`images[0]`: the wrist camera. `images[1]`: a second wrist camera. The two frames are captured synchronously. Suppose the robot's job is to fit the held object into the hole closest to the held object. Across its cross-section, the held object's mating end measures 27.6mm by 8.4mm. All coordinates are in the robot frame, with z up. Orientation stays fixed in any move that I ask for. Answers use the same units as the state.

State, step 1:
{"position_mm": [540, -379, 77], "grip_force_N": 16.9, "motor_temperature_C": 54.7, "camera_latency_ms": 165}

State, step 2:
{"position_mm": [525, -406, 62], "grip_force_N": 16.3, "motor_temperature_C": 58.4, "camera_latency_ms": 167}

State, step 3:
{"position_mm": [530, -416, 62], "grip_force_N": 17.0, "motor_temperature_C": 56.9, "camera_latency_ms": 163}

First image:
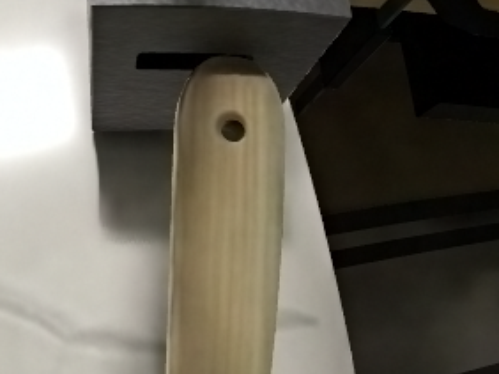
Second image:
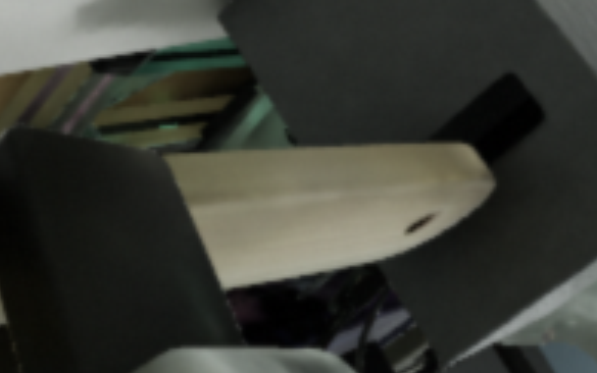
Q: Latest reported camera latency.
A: 163 ms

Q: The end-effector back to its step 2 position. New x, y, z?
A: [525, -406, 62]
